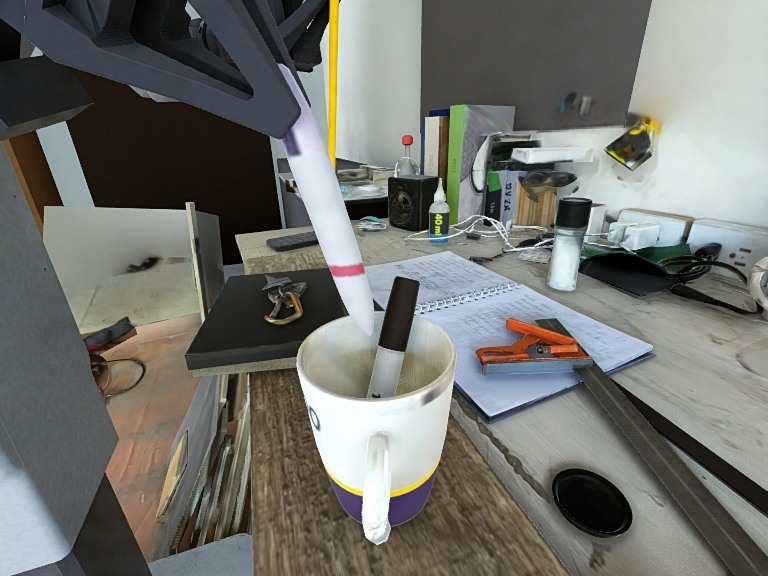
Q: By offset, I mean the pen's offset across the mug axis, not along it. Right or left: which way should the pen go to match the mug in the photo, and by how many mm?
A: Right, 3 mm

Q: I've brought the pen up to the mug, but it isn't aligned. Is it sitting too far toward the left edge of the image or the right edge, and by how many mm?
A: The left edge, 3 mm

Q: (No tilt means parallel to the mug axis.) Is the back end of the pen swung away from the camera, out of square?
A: No

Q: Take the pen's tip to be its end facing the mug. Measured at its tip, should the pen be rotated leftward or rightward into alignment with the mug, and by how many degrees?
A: Leftward, 12°

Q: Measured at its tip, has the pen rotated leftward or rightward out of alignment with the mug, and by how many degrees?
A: Rightward, 12°

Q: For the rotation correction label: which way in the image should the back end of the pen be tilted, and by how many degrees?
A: Right, 12°

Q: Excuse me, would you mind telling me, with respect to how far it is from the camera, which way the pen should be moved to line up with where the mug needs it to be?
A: Nearer the camera
